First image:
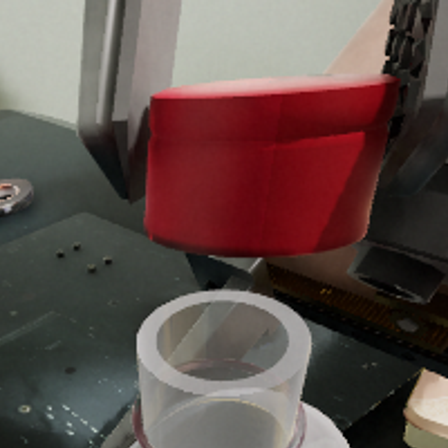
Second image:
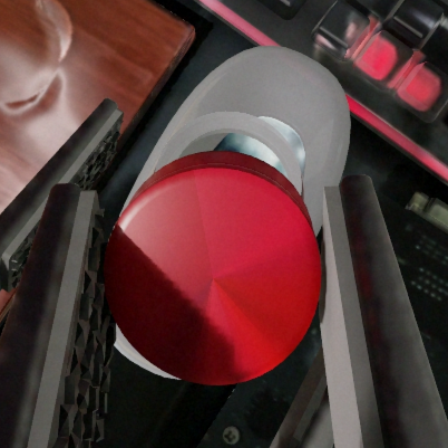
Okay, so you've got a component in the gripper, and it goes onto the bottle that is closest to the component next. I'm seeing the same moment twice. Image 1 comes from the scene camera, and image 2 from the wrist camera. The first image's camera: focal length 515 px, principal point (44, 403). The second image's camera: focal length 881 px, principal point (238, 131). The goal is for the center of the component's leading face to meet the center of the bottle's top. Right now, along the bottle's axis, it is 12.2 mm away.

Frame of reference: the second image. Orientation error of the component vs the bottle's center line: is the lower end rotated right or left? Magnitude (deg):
right, 1°

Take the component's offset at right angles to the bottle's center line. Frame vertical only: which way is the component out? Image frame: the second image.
Toward the bottom

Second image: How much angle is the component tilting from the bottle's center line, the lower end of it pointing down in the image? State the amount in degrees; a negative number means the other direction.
-14

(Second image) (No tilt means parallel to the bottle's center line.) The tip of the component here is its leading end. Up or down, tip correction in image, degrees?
Down 14°
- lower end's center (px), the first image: (247, 225)
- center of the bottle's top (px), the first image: (219, 337)
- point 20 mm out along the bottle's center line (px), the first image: (227, 212)
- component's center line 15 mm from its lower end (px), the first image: (262, 108)
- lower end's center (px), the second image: (217, 249)
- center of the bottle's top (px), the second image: (227, 184)
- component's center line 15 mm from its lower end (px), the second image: (214, 273)
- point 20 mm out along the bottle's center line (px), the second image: (228, 171)
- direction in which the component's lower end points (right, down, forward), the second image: [0.01, -0.08, 1.00]
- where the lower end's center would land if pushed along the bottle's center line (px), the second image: (218, 251)
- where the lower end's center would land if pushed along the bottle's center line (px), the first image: (240, 295)

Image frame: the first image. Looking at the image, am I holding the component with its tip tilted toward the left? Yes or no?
Yes

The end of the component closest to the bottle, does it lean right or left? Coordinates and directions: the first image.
It leans left.
